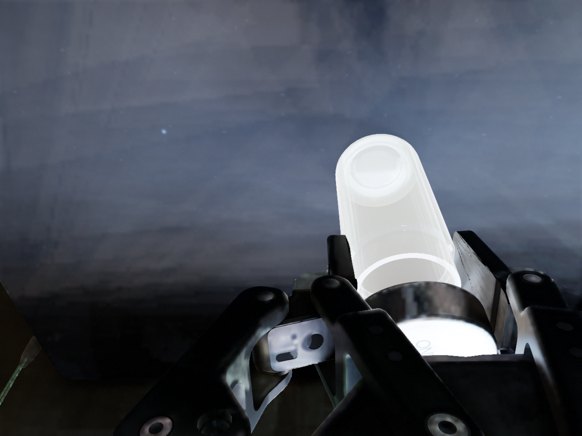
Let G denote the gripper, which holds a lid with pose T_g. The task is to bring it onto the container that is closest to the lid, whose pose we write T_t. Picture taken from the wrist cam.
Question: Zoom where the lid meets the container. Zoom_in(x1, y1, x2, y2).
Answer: zoom_in(320, 230, 520, 430)
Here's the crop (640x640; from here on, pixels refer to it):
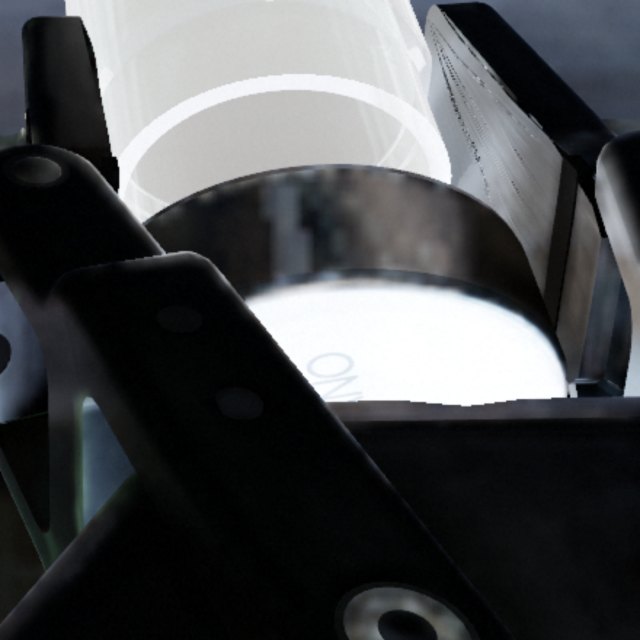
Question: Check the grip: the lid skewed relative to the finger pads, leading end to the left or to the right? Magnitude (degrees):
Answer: right, 1 degree
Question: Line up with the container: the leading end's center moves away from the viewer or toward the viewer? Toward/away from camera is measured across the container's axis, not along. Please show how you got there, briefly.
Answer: Leading end at (301, 303), container at (275, 201)
Gap along the axis ≈ 16.5 mm
Pushed straight on, it lands at (274, 185)
Its miss has a component of 15.7 px toward the viewer
Scale that way ≈ 6.15 px/mm
Offset = 15.7 / 6.15 = 2.6 mm
So: away
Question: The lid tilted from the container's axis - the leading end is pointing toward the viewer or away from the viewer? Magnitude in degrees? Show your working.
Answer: Leading end at (301, 303)
10 mm back along its center line: (321, 389)
If it were straight, that would be at (320, 386)
The difference has a component of 4.1 px away from the viewer
At about 6.3 px/mm, that's 4.1 / 6.3 = 0.7 mm
Its rear end leans asin(0.7 / 10) = 4° that way, so its leading end points toward the viewer
So: toward, 4 degrees
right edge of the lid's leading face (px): (527, 267)
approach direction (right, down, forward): [0.04, -0.60, 0.80]
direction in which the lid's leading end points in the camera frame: [0.02, -0.65, 0.76]
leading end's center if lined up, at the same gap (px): (302, 319)
